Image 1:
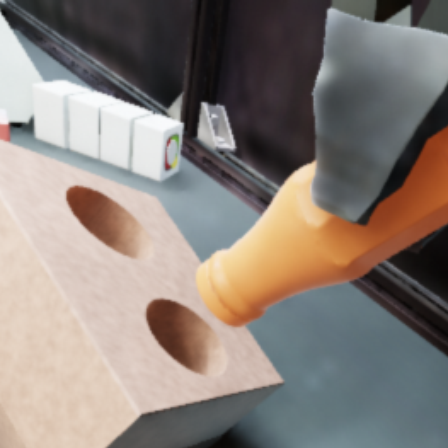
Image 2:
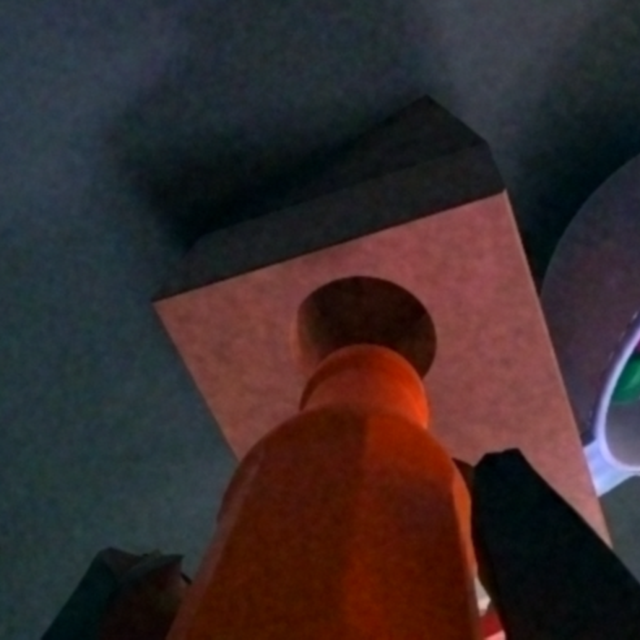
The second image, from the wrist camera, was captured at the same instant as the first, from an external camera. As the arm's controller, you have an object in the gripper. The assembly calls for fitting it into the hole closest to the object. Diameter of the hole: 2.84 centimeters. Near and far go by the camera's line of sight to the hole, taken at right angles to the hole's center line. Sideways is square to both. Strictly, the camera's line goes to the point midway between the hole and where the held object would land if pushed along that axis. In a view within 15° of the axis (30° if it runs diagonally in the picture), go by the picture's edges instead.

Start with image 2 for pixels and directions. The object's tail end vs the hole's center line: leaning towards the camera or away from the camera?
Towards
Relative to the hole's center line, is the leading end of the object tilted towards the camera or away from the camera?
Away
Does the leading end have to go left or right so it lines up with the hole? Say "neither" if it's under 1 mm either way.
Left
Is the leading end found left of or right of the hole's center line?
Right
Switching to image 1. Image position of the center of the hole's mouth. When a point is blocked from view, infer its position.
(189, 336)
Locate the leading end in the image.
(222, 295)
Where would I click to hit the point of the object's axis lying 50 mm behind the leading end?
(375, 196)
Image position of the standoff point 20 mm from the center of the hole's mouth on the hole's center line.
(235, 292)
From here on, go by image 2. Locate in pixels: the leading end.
(365, 398)
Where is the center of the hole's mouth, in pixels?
(362, 342)
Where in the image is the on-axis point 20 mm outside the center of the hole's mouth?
(353, 406)
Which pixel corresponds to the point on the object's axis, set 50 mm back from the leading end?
(334, 609)
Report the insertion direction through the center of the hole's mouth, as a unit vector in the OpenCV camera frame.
[0.05, -0.40, 0.92]
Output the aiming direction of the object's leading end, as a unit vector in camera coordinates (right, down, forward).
[0.04, -0.18, 0.98]
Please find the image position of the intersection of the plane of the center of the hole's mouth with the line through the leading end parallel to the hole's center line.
(371, 346)
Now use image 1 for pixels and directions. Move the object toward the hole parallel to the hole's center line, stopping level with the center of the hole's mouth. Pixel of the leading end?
(183, 333)
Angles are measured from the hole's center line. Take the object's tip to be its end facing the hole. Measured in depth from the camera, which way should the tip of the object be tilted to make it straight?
Toward the camera
